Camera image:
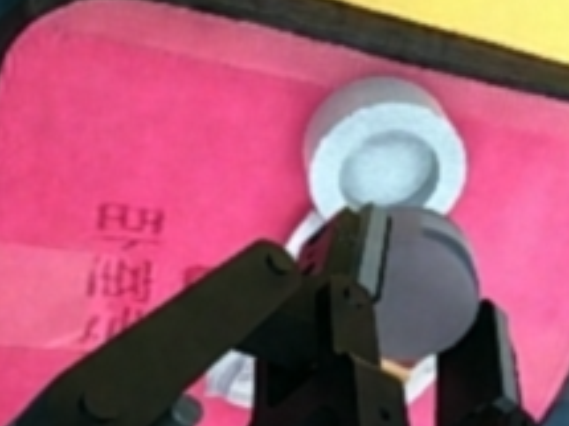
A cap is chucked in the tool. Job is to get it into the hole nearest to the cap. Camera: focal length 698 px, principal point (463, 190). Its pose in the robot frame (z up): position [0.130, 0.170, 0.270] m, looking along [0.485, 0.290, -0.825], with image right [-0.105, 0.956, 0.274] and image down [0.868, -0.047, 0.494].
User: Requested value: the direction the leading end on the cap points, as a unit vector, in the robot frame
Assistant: [0.09, 0.18, -0.98]
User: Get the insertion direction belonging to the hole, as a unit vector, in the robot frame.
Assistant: [0.00, 0.00, -1.00]
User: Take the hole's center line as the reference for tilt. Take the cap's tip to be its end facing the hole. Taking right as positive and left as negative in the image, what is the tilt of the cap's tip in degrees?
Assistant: 8°
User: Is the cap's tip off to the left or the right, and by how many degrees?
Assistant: The right, 8°
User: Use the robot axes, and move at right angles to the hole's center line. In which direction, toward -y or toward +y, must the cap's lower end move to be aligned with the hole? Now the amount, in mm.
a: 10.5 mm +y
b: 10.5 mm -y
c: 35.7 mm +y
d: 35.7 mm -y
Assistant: a
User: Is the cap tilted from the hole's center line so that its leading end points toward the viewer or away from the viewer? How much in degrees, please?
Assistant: 9° away
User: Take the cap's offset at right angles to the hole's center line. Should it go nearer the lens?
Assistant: No
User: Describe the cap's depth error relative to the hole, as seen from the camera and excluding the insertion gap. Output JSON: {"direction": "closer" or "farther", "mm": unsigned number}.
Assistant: {"direction": "closer", "mm": 15.8}
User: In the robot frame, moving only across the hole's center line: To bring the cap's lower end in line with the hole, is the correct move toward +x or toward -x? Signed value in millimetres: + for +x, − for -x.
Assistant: 12.9
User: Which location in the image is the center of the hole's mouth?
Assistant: (390, 176)
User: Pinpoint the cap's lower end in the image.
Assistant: (406, 265)
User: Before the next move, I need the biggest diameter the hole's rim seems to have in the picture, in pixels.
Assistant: 103
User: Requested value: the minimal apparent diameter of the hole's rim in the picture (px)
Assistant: 88
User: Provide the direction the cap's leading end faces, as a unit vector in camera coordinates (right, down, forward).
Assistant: [-0.11, -0.41, 0.91]
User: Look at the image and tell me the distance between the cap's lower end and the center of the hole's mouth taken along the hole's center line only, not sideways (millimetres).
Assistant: 77.2
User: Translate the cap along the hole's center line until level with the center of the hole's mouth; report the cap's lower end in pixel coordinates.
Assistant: (365, 148)
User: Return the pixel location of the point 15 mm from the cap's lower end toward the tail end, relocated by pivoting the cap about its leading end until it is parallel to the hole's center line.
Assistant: (418, 297)
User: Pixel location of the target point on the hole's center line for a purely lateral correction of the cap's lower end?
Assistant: (437, 297)
